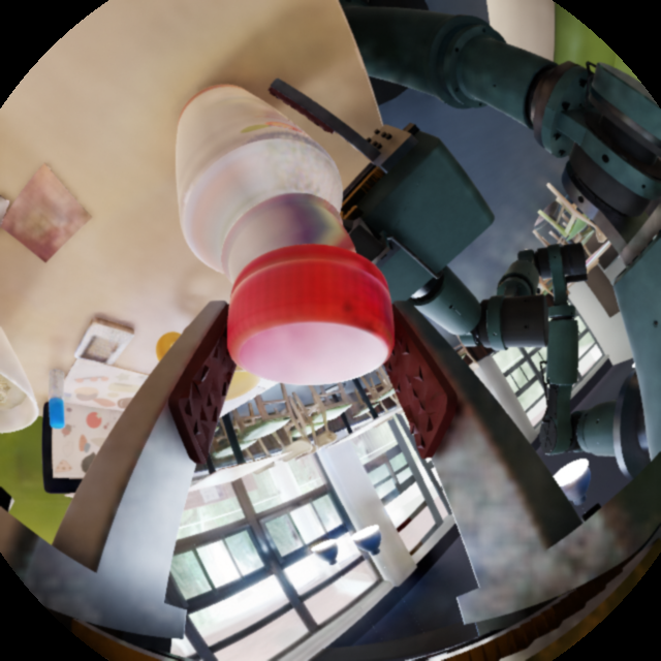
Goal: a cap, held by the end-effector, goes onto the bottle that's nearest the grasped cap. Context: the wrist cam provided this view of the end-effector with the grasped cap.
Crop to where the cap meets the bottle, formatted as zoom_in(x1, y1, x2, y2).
zoom_in(200, 130, 470, 400)
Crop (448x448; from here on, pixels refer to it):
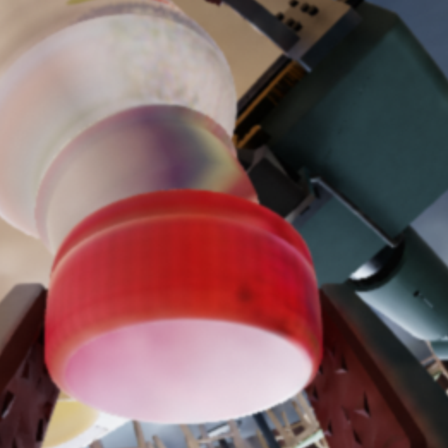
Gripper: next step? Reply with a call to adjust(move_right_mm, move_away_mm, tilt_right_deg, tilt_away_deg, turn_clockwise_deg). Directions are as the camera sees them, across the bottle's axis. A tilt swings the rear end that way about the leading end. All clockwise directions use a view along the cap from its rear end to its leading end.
adjust(0.4, 0.2, 21, 7, 0)
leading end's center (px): (182,283)
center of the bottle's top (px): (165,246)
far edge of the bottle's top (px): (190,294)
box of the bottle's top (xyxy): [61, 159, 259, 312]
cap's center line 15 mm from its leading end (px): (184,369)
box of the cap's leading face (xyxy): [53, 187, 311, 345]
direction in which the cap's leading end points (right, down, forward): [-0.05, -0.87, 0.50]
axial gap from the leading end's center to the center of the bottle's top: 8.4 mm
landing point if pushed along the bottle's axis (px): (163,246)
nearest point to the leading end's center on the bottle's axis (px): (185,283)
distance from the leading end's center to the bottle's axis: 0.5 mm
